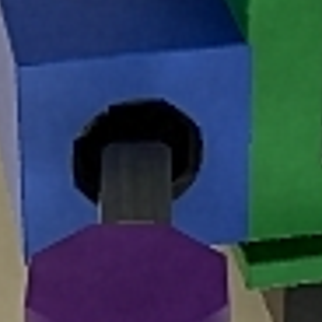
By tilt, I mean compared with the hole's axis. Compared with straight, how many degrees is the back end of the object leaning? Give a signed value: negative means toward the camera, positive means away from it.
-4°
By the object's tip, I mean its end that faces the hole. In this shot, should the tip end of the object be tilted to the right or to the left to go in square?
It should be tilted to the left.
